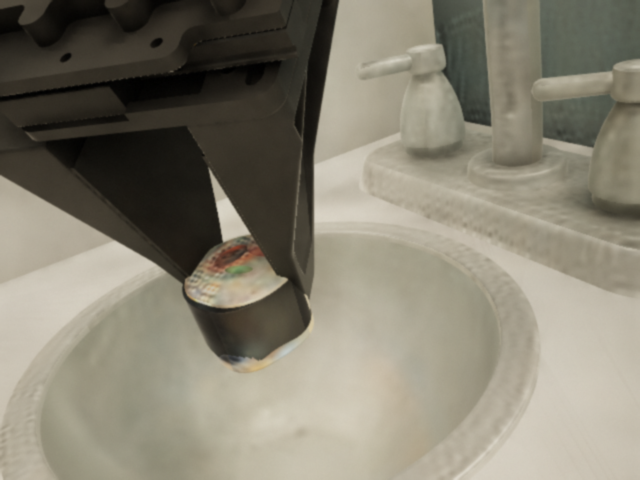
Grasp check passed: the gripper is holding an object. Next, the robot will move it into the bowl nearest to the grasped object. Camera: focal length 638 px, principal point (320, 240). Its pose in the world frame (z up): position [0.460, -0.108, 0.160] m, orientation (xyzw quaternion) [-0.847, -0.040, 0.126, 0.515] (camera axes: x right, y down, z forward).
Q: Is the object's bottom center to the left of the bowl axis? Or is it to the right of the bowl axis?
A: Left

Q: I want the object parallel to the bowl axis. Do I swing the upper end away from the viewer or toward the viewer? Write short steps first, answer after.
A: If it were straight, the object would be seen about 57° from end-on
It's seen about 51° from end-on
Its upper end leans 57 - 51 = 6° toward the viewer, so its bottom points away from the viewer
=> Away

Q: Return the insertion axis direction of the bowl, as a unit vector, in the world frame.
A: [0.00, 0.00, -1.00]

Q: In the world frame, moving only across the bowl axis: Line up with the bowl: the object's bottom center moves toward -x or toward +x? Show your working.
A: Move to the right ≈ 1.7 mm, along [0.91, 0.41, 0.00]
Move away from the viewer ≈ 6.8 mm, along [-0.41, 0.91, 0.00]
x: 1.7 × 0.91 + 6.8 × -0.41 = -1.2 mm
=> -x

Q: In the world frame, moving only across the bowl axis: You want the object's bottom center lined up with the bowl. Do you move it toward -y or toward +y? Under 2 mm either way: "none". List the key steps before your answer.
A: Move to the right ≈ 1.7 mm, along [0.91, 0.41, 0.00]
Move away from the viewer ≈ 6.8 mm, along [-0.41, 0.91, 0.00]
y: 1.7 × 0.41 + 6.8 × 0.91 = 6.9 mm
=> +y

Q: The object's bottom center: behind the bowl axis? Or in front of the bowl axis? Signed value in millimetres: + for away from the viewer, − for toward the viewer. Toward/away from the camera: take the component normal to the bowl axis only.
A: -6.8

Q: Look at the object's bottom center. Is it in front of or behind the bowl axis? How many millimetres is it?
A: 6.8 mm in front

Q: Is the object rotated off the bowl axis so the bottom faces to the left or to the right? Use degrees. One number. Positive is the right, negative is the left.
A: 4

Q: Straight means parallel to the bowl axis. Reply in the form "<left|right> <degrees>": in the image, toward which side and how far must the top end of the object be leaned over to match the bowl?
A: right 4

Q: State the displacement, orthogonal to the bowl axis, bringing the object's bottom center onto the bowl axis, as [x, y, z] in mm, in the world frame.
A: [-1.2, 6.8, 0.0]
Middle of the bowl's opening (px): (267, 333)
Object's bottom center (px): (261, 334)
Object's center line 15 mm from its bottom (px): (247, 295)
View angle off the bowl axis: 57 deg
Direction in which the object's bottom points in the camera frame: [0.22, 0.81, 0.54]
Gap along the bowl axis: 4.8 mm
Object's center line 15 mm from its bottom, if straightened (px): (250, 291)
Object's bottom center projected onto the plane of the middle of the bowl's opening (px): (265, 347)
